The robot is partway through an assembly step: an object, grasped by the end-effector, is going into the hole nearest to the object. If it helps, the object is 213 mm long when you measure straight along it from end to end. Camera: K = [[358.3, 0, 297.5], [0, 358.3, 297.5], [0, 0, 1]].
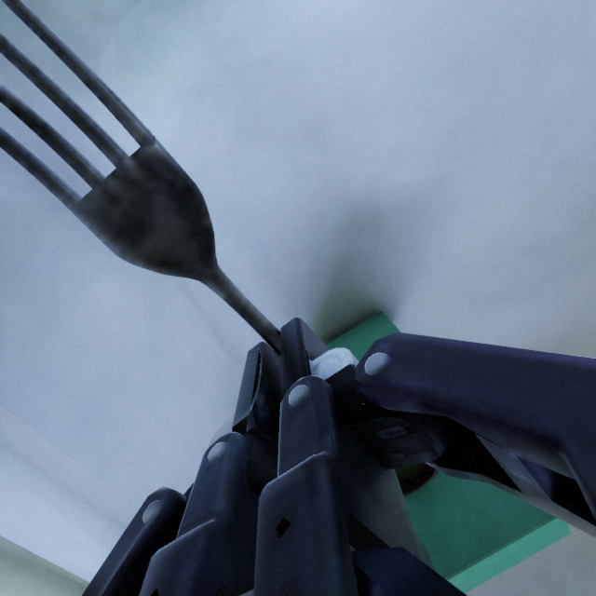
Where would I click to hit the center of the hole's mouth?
[411, 481]
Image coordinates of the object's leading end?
[415, 475]
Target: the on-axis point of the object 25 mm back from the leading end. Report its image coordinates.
[389, 449]
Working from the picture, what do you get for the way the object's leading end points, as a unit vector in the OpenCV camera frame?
[0.60, 0.66, 0.45]
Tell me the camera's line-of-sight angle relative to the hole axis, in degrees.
29
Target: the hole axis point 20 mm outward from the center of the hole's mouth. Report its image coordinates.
[396, 460]
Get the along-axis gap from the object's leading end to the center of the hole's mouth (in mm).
0.8
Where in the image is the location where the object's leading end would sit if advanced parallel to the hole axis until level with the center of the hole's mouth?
[416, 476]
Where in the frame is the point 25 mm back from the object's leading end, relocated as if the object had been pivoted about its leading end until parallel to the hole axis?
[396, 447]
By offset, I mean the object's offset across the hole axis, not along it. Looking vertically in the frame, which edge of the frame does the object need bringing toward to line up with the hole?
The bottom edge
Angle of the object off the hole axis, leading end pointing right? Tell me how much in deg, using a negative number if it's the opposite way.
8
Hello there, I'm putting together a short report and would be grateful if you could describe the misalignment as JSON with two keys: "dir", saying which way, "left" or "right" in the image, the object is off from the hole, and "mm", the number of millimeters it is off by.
{"dir": "right", "mm": 2.8}
